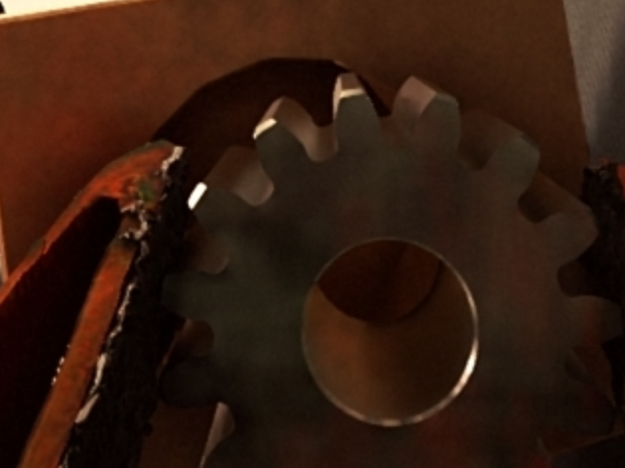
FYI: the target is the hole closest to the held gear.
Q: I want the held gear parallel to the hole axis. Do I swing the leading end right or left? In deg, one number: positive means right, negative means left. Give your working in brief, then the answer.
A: Leading end at [374, 253]
20 mm back along its center line: [385, 310]
If it were straight, that would be at [435, 317]
The difference has a component of 48.2 px left
At about 9.99 px/mm, that's 48.2 / 9.99 = 4.8 mm
Its tail end leans asin(4.8 / 20) = 14° that way, so its leading end points right
Final answer: -14
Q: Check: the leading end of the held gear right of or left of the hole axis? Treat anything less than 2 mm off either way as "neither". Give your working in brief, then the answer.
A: Leading end at [374, 253], hole at [293, 229]
Gap along the axis ≈ 7.9 mm
Pushed straight in, it lands at [356, 234]
Its miss has a component of 62.9 px right
Scale that way ≈ 7.7 px/mm
Offset = 62.9 / 7.7 = 8.2 mm
Final answer: right
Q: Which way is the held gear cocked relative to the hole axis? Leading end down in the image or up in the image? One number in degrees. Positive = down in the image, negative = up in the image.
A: +2
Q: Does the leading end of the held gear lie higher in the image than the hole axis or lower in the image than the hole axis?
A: lower
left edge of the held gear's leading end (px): [196, 254]
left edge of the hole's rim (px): [117, 241]
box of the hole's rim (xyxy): [119, 58, 453, 411]
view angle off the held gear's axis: 15°
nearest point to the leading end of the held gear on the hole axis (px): [307, 248]
